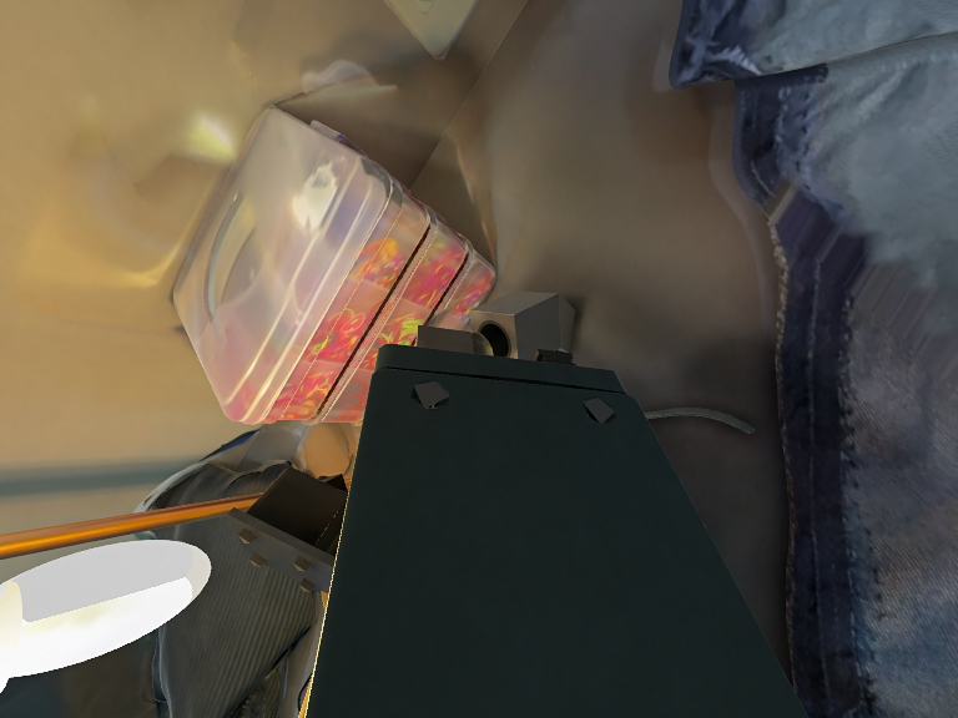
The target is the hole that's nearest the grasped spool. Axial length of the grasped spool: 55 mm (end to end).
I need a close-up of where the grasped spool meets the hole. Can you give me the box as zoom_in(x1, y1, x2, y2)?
zoom_in(440, 270, 570, 400)
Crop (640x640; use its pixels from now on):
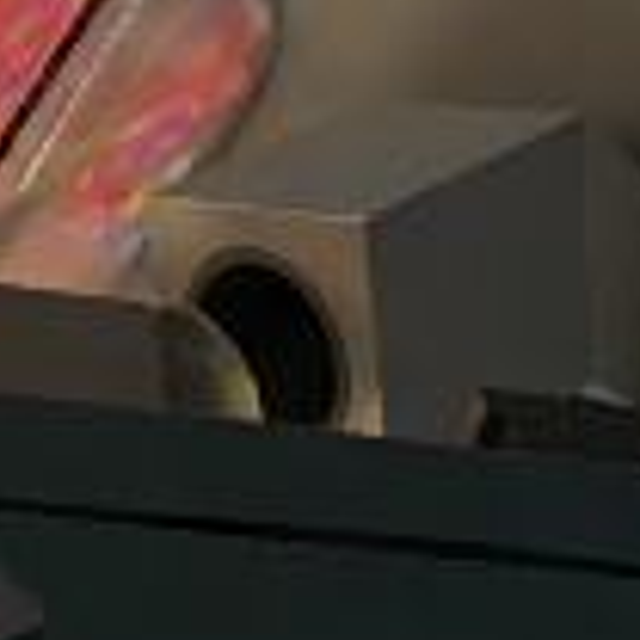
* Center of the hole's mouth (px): (263, 357)
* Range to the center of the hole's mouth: 19.7 cm
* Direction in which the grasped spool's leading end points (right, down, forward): [0.66, -0.38, 0.64]
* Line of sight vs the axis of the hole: 45°
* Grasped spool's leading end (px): (190, 396)
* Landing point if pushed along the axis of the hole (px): (293, 341)

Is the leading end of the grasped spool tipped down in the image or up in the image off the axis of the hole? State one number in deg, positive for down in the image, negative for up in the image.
-1
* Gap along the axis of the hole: 17.1 mm

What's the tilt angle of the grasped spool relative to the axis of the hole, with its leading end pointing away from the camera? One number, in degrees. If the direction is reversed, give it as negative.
-1
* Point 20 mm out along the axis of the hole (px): (142, 423)

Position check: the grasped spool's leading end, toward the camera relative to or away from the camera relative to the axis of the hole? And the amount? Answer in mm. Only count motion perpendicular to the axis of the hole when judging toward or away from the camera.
Toward, 5.3 mm
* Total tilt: 1°
